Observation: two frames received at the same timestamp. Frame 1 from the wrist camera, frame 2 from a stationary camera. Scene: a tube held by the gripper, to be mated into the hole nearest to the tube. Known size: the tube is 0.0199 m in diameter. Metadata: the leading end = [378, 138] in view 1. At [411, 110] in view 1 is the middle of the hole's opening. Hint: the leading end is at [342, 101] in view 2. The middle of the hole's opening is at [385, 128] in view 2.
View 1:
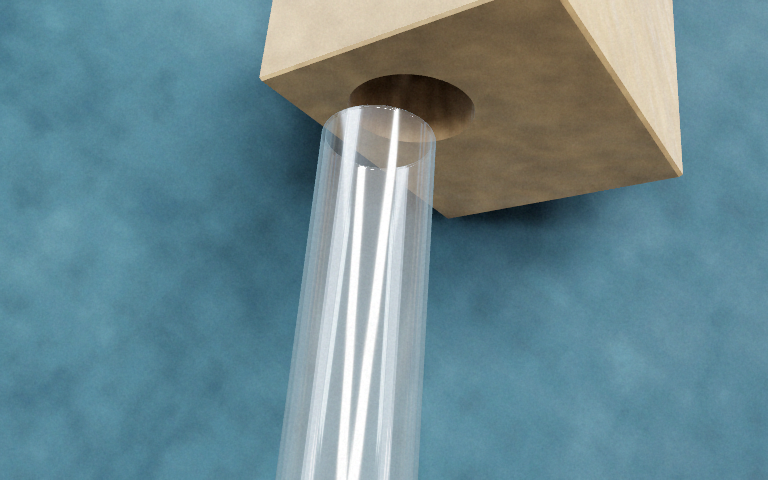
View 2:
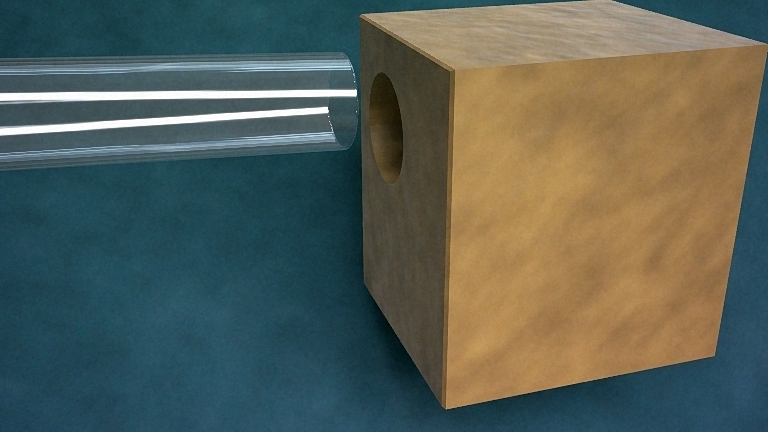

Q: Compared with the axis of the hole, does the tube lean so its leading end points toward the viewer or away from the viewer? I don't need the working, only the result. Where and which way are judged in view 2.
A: away
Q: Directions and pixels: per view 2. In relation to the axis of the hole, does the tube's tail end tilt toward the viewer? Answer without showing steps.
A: yes
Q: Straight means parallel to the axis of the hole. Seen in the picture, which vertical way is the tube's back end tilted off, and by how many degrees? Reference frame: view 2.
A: Up, 3°
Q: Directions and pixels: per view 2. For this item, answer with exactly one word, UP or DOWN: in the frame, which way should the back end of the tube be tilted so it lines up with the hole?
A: DOWN
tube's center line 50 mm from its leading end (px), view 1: [352, 425]
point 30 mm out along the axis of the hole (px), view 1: [397, 264]
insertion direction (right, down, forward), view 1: [0.09, -0.93, 0.37]
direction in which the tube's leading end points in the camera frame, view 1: [0.07, -0.89, 0.45]
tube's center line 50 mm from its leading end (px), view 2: [84, 111]
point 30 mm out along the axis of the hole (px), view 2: [241, 143]
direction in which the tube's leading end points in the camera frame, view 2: [0.93, -0.09, 0.35]
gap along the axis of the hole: 0.8 cm
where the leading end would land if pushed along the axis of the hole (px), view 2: [382, 97]
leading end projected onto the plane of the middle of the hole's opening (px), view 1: [383, 97]
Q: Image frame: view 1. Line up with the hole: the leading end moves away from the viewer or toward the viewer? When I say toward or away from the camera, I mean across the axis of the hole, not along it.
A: away
